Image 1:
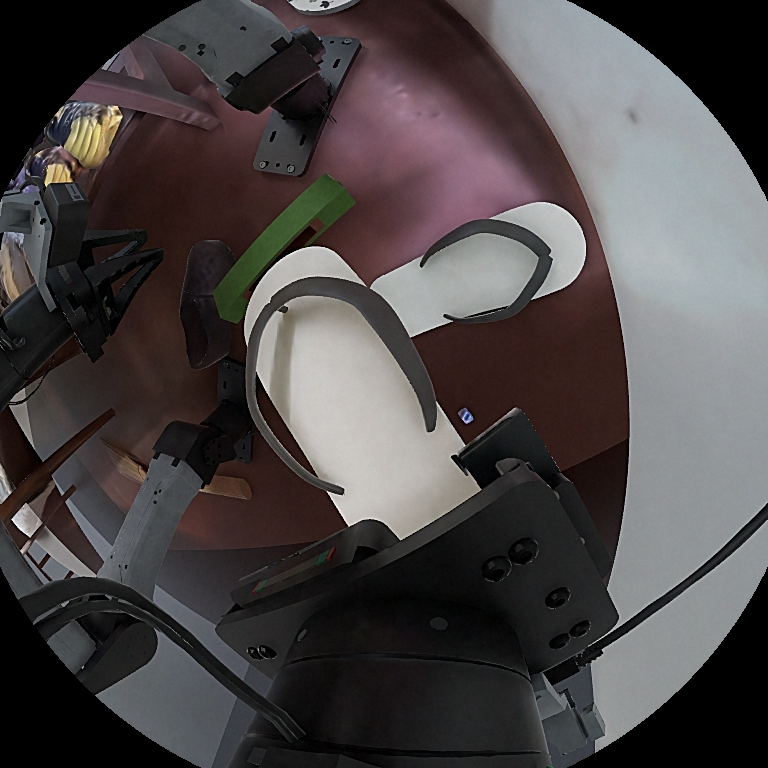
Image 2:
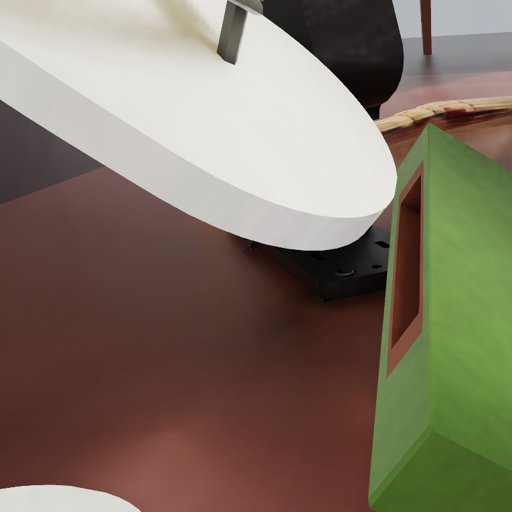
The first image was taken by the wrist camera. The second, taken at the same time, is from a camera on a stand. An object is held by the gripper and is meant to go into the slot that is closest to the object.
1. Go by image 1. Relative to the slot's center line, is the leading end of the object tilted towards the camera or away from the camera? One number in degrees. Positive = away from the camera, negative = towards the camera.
5
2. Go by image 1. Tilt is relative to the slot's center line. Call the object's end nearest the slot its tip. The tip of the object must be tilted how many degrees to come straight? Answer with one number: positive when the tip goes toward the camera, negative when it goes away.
+5°
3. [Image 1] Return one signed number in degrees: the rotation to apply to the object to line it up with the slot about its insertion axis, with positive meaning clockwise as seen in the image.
-4
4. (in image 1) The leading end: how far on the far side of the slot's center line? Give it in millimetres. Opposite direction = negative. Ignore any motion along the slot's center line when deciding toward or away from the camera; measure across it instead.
-2.9
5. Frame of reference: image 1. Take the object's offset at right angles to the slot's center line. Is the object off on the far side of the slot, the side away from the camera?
No
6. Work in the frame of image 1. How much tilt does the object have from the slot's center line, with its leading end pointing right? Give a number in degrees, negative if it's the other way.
0
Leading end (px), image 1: (275, 271)
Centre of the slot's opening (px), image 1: (281, 260)
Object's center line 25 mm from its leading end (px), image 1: (283, 286)
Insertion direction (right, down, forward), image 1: [-0.53, -0.78, 0.32]
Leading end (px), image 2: (384, 199)
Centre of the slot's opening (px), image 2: (408, 248)
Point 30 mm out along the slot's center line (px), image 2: (311, 194)
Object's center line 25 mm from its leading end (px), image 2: (307, 149)
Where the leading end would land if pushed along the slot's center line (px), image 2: (420, 219)
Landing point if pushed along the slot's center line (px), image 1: (271, 264)
